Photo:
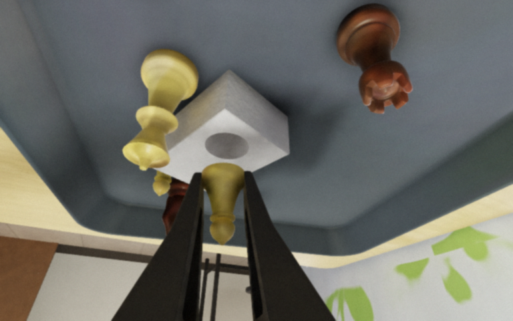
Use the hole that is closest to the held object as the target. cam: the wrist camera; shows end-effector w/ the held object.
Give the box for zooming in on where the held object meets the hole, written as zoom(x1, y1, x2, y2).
zoom(180, 110, 340, 270)
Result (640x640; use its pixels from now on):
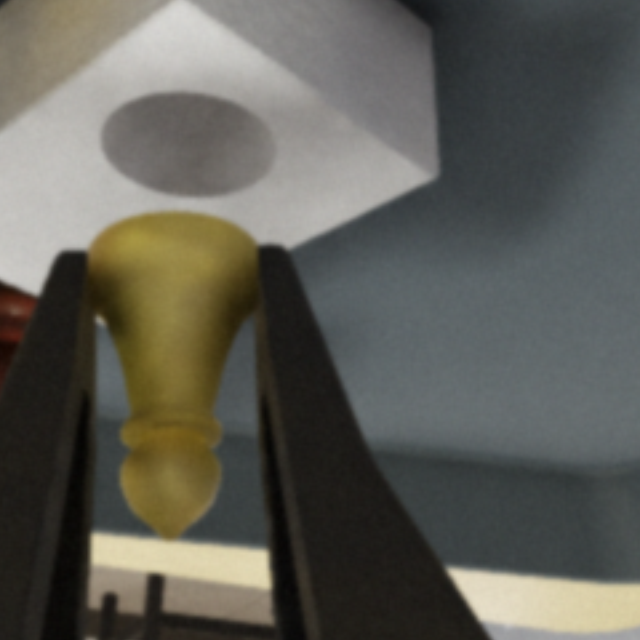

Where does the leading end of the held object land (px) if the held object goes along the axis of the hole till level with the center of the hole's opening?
(186, 147)

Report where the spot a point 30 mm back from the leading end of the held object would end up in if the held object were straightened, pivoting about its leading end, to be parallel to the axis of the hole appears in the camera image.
(150, 499)

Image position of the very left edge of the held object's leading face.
(85, 254)

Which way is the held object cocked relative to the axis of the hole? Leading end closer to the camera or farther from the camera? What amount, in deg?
farther, 1°

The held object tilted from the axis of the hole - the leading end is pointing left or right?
left

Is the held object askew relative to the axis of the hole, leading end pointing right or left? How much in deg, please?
left, 4°

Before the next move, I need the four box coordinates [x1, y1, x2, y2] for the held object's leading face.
[86, 208, 263, 299]

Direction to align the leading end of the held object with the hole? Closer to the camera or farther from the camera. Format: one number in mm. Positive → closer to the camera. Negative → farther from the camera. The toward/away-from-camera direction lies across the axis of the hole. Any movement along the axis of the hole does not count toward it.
-0.1

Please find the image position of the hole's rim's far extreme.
(184, 196)

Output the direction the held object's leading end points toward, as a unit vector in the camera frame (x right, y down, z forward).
[-0.05, -0.83, 0.56]

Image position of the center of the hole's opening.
(189, 148)

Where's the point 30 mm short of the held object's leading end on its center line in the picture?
(170, 499)

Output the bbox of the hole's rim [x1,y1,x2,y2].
[100, 91, 276, 197]

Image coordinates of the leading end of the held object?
(175, 257)

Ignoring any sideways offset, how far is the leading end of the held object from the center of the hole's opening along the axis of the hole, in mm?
16.6 mm
